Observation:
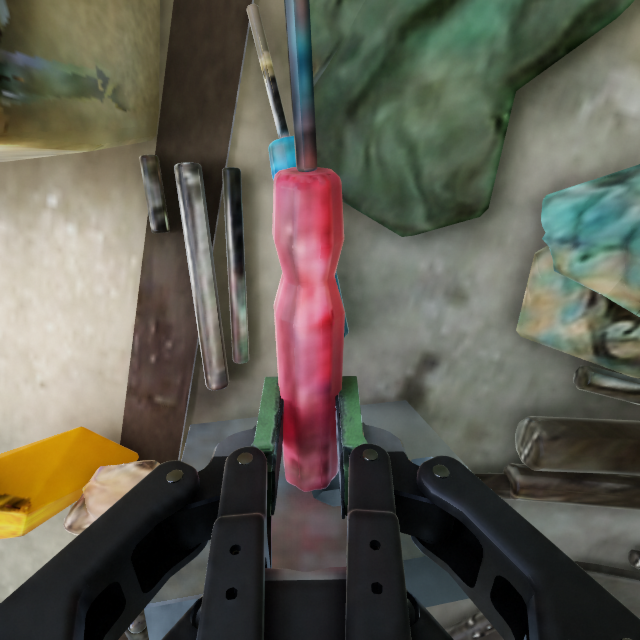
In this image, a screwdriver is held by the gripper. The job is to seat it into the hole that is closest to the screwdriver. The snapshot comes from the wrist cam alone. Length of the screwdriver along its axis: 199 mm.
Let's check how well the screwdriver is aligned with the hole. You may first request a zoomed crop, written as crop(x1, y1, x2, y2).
crop(140, 280, 460, 600)
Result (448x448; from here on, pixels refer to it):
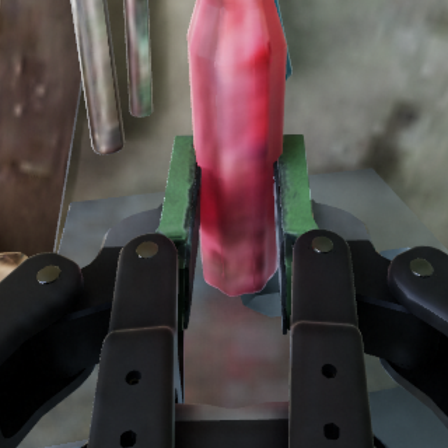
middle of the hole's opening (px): (278, 289)
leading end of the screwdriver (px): (239, 267)
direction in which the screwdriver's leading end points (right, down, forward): [0.01, 0.86, 0.51]
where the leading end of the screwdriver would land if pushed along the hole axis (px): (240, 289)

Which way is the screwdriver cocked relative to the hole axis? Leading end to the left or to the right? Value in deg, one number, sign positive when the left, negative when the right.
1

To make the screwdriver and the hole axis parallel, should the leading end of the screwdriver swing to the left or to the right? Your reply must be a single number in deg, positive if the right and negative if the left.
1

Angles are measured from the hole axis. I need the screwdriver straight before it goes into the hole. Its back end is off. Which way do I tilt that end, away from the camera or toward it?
Away from the camera.
